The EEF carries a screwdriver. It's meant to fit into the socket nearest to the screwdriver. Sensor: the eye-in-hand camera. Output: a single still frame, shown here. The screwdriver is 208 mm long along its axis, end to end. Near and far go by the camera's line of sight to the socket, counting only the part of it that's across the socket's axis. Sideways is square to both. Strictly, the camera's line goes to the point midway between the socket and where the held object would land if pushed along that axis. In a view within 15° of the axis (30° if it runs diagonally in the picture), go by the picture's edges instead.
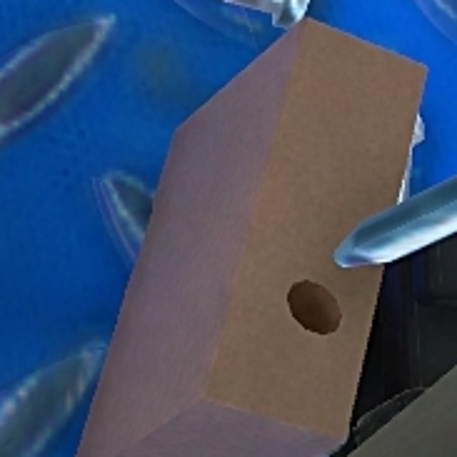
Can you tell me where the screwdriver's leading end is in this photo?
(341, 257)

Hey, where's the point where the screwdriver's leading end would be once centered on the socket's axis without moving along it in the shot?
(339, 290)

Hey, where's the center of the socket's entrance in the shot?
(314, 307)

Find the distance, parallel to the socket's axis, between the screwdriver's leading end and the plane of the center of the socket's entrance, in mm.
6.4 mm

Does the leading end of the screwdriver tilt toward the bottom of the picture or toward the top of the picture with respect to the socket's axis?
Up

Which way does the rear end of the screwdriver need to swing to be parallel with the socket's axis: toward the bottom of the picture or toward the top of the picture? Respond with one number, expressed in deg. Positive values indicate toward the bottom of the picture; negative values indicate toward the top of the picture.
-6

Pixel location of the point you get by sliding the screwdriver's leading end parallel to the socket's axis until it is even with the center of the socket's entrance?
(316, 275)

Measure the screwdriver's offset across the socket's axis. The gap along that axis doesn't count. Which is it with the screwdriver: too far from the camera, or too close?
Too far from the camera, 2.5 mm.

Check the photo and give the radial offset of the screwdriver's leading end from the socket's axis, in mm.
3.9 mm
